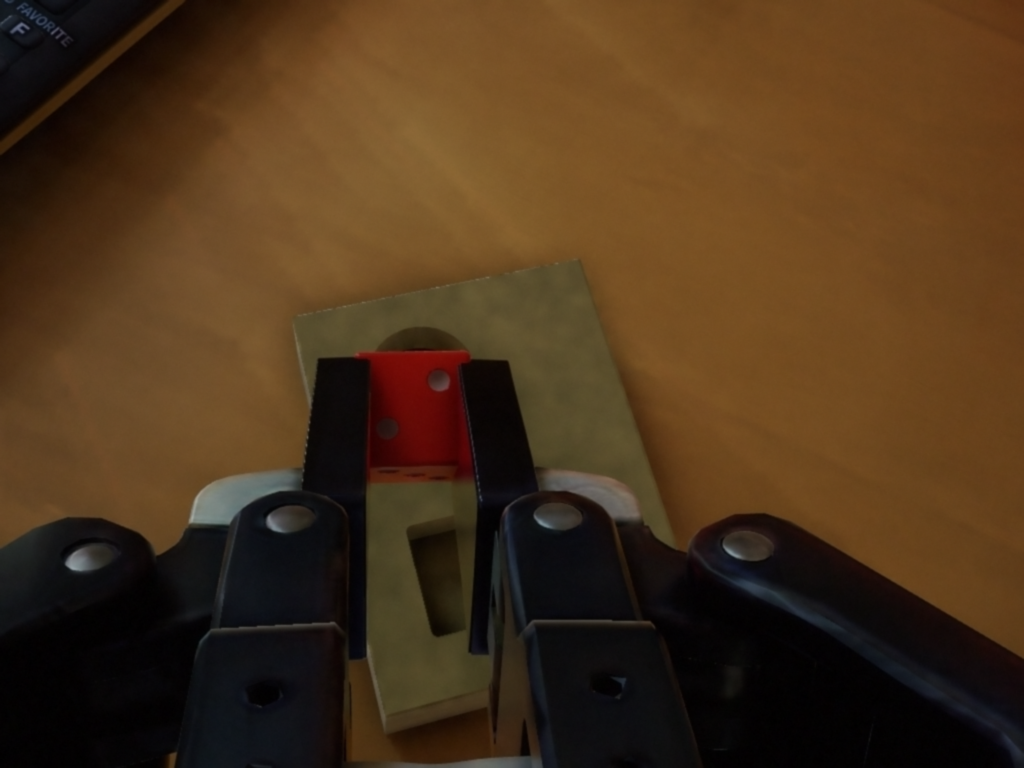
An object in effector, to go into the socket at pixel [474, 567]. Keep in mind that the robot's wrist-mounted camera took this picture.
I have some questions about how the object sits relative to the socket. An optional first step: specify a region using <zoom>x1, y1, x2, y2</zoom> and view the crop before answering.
<zoom>160, 260, 650, 750</zoom>
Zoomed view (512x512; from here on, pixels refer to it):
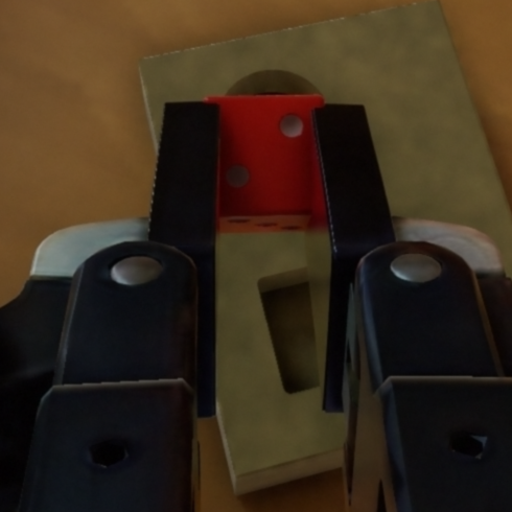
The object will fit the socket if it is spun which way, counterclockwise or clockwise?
counterclockwise
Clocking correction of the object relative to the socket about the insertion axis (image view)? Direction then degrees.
CCW 12.6 deg
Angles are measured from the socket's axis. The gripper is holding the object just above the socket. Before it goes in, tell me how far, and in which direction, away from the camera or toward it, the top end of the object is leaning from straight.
9.6 degrees, toward the camera
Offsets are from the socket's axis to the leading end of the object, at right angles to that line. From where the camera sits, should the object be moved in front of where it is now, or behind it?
in front
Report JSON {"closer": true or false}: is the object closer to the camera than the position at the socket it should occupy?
{"closer": false}
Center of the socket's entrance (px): (328, 321)
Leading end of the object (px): (263, 177)
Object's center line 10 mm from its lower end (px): (264, 162)
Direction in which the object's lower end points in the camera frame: [-0.09, 0.23, 0.97]
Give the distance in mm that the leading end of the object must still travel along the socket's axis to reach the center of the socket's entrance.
Hard to tell from nearly end-on: roughly 25 to 46 mm. A side view would help.
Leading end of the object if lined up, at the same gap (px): (345, 263)
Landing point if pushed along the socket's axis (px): (259, 246)
